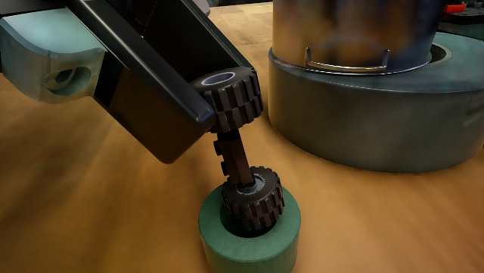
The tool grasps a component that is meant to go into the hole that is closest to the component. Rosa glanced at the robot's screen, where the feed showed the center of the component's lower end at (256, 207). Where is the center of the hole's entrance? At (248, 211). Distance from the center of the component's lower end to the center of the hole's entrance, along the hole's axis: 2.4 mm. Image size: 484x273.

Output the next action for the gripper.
Swing the component's top 10° right and 5° closer to the camera, pivoting on its lower end. Move the component 3 mm left. Then slide it straight in.
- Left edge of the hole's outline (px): (219, 213)
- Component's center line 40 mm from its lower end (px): (226, 107)
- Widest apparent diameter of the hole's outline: 59 px
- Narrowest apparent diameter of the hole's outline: 48 px
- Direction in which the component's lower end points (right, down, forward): [0.24, 0.85, 0.47]
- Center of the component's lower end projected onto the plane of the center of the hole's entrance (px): (256, 211)
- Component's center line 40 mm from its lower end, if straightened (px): (251, 108)
